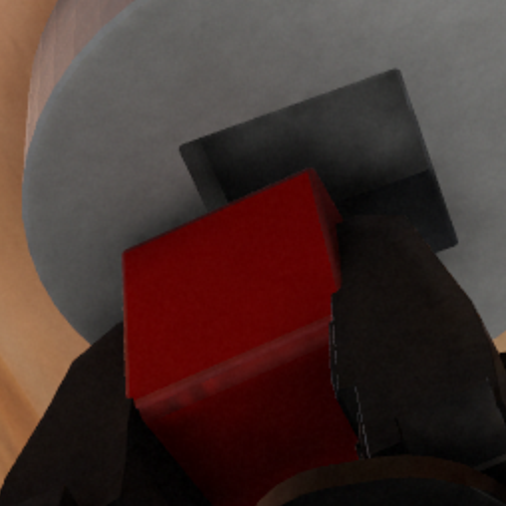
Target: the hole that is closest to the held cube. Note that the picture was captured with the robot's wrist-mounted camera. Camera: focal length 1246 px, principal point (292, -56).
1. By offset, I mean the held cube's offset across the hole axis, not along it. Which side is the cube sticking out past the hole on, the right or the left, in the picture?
left
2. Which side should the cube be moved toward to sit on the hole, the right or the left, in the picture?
right
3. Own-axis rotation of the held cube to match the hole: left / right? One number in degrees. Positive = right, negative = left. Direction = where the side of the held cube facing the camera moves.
6.0
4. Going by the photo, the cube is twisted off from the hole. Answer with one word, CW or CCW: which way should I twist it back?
CW
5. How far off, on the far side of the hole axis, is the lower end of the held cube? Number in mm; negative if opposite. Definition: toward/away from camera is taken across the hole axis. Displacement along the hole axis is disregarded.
10.2
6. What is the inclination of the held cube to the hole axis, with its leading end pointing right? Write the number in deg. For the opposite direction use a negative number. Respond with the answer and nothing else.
0.3
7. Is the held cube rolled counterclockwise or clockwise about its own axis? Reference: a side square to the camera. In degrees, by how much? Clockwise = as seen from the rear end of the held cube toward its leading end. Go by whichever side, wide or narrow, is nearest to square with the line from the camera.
17.1 degrees counterclockwise
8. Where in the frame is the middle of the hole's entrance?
(324, 197)
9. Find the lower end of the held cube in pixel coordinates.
(260, 276)
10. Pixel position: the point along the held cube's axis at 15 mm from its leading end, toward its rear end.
(275, 358)
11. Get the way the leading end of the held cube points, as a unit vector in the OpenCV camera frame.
[-0.14, -0.47, 0.87]
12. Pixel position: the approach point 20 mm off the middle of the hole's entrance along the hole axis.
(352, 301)
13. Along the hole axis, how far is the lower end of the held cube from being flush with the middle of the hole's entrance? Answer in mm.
1.1 mm
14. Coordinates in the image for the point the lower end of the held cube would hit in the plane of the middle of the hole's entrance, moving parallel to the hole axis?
(259, 271)
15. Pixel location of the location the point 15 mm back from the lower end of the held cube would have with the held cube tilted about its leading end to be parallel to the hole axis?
(275, 357)
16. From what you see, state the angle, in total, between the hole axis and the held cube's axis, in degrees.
0.8
